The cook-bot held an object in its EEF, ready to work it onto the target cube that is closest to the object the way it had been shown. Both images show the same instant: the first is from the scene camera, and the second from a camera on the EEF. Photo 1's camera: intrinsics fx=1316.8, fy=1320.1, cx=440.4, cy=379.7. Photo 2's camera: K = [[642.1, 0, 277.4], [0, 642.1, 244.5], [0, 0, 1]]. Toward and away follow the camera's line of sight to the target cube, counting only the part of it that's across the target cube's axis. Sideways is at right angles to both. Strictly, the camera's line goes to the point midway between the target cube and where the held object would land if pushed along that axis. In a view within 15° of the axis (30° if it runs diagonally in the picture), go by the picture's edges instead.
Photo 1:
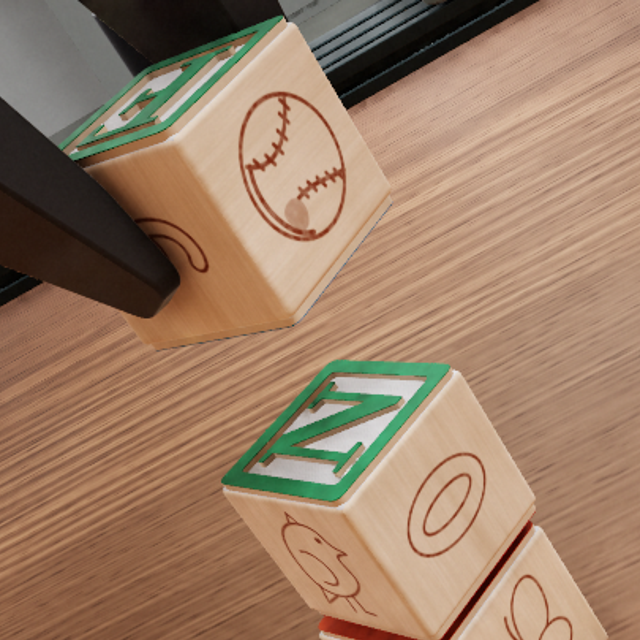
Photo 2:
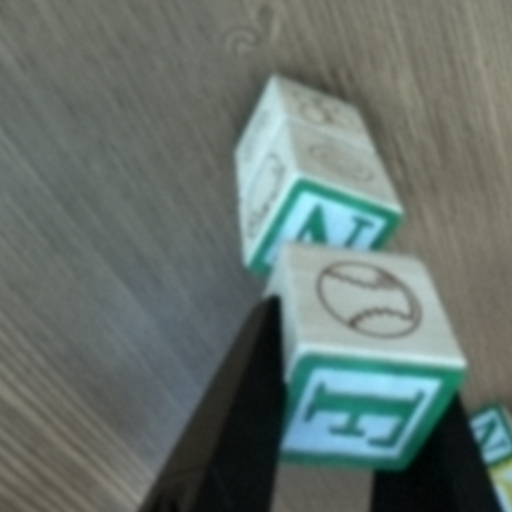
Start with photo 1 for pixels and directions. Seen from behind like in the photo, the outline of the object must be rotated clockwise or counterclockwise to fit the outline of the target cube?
clockwise

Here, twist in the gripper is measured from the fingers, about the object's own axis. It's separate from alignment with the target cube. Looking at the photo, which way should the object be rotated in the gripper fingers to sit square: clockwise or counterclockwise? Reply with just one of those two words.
clockwise

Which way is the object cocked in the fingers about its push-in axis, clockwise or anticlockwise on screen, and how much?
anticlockwise, 12.0°

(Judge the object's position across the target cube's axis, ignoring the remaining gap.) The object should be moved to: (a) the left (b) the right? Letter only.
a

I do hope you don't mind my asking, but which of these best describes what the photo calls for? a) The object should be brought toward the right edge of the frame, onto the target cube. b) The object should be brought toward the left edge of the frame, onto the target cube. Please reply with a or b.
b

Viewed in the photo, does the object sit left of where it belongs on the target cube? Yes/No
No
